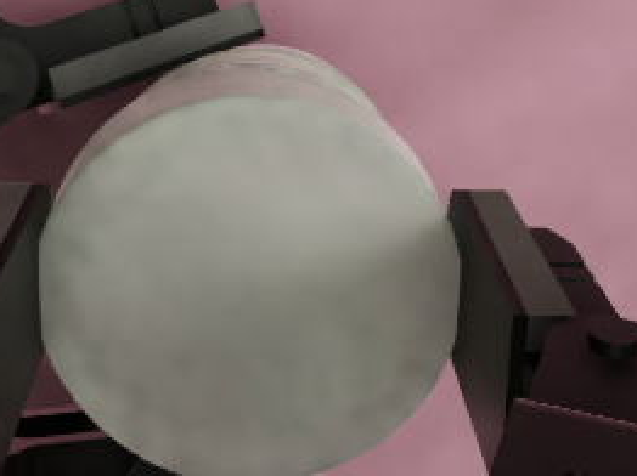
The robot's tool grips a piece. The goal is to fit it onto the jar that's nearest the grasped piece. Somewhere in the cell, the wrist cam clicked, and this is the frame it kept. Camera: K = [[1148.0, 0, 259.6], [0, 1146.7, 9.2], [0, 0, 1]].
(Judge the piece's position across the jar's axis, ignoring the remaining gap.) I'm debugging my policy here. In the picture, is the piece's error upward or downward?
Downward
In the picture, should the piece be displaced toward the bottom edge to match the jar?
No
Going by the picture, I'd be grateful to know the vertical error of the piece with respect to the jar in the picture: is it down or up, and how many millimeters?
Down, 3.6 mm
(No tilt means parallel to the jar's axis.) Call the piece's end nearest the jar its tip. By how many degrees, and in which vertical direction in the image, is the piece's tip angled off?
14° up
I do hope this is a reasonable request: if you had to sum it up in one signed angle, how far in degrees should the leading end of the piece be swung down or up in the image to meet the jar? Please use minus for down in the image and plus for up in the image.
-14°
